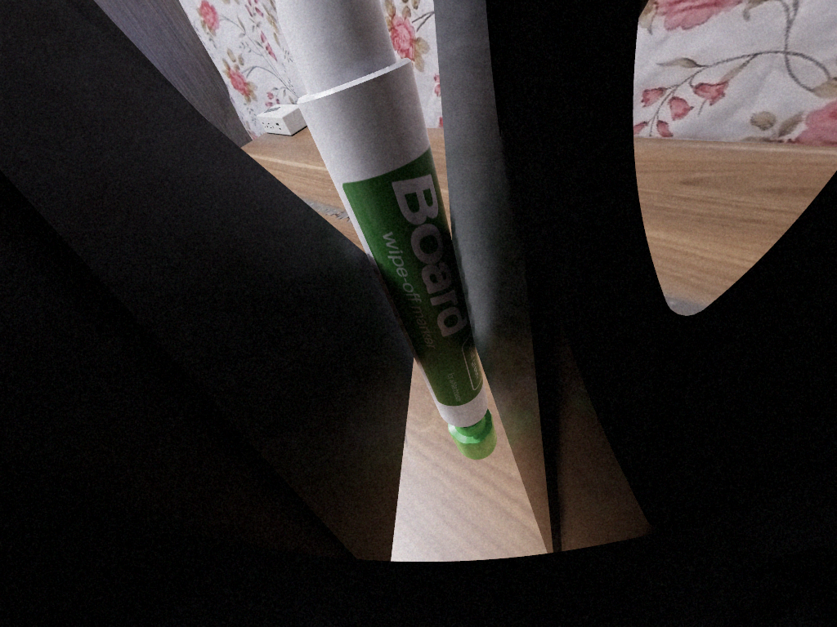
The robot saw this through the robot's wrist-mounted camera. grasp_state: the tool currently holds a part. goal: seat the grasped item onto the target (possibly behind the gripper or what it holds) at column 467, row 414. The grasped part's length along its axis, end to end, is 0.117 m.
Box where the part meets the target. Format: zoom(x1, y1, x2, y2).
zoom(390, 330, 530, 470)
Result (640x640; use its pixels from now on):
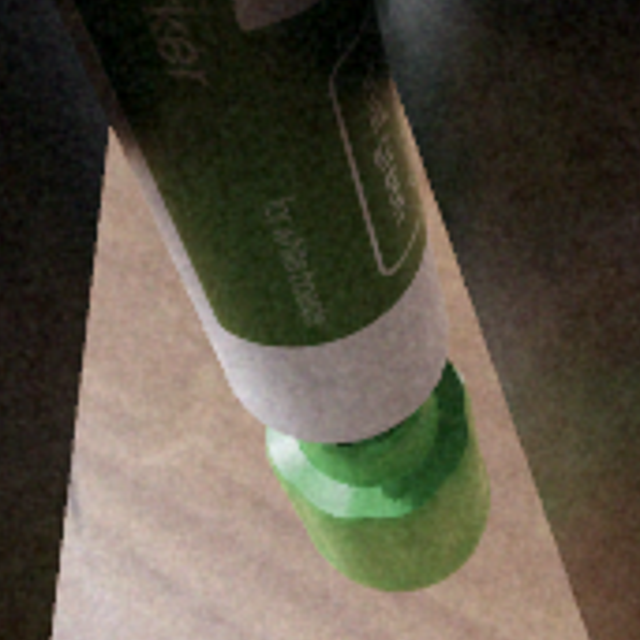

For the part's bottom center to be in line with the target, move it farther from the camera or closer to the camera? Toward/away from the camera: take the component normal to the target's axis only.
Closer

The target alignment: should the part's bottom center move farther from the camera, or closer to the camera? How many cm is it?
0.2 cm closer

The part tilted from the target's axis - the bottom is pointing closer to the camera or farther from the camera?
Closer

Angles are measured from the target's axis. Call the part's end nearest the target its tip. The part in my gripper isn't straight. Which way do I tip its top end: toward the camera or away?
Toward the camera.
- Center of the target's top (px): (353, 385)
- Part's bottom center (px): (335, 338)
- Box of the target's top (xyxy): [285, 319, 424, 455]
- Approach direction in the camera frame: [0.25, 0.61, 0.75]
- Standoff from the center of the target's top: 0.5 cm
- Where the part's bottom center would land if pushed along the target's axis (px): (343, 361)
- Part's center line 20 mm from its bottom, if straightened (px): (291, 220)
